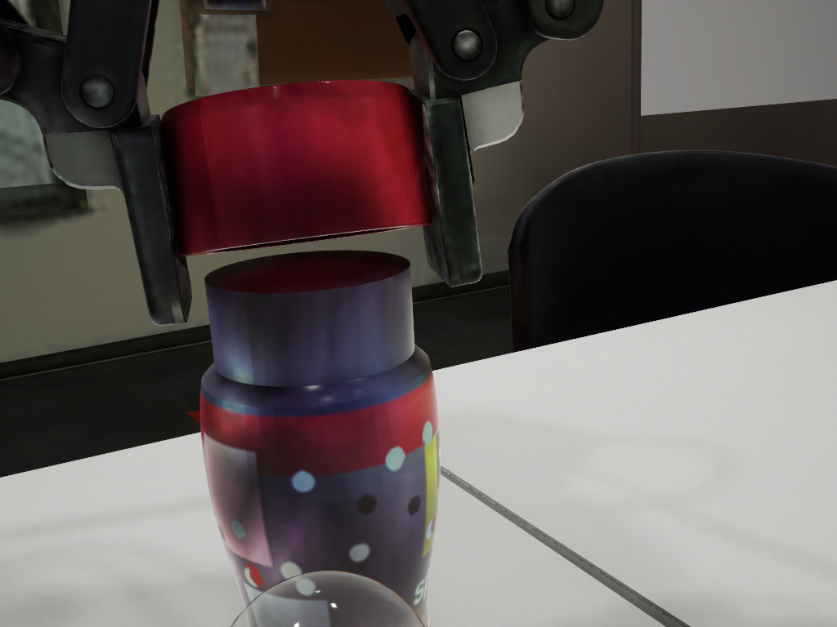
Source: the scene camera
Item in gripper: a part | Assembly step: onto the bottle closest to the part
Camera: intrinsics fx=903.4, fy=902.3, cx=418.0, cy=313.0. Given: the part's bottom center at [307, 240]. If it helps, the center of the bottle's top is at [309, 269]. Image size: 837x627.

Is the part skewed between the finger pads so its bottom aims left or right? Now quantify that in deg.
Left, 0.7 deg

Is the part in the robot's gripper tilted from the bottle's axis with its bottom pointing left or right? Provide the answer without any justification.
Right

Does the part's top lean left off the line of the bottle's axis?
Yes

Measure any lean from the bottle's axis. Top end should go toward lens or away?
toward

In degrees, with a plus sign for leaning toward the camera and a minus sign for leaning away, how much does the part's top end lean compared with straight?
-10.5°

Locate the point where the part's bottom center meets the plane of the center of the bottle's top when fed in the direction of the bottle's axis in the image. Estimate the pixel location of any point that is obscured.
[309, 269]

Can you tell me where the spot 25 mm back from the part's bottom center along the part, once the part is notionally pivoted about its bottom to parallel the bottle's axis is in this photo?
[296, 114]
